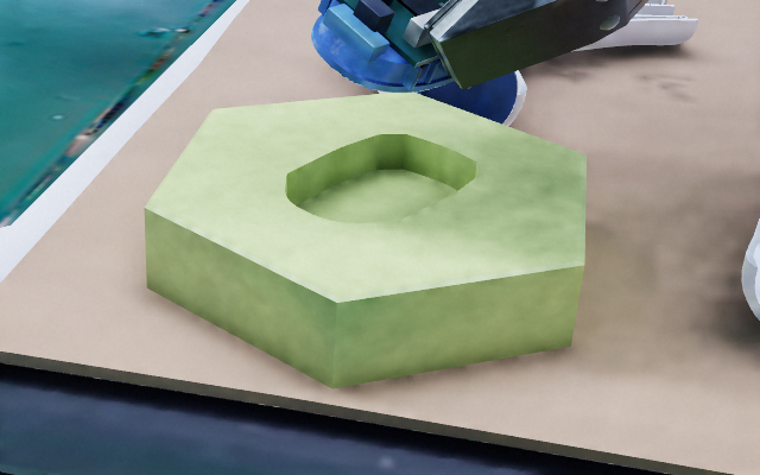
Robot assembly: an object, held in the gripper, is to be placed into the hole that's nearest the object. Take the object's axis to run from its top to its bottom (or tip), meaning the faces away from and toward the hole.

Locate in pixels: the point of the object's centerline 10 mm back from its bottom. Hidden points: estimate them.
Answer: [410, 13]

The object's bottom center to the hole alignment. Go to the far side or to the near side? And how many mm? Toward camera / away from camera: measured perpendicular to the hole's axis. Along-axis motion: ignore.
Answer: near side, 2.9 mm

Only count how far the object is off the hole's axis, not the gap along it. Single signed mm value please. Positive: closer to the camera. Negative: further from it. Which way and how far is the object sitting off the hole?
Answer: -2.9

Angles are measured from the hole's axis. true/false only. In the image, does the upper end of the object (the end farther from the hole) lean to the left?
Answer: false

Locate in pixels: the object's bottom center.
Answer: [395, 48]

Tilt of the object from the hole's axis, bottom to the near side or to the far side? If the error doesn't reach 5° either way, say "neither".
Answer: far side

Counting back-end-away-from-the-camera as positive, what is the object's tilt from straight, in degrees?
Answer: -13 degrees

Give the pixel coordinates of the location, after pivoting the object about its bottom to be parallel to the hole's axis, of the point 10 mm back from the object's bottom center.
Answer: [398, 7]

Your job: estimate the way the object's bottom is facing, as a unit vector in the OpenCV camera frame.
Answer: [-0.34, 0.69, 0.64]

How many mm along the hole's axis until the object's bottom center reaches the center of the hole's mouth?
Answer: 31.8 mm

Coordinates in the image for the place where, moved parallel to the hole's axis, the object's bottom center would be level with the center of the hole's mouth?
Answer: [386, 172]
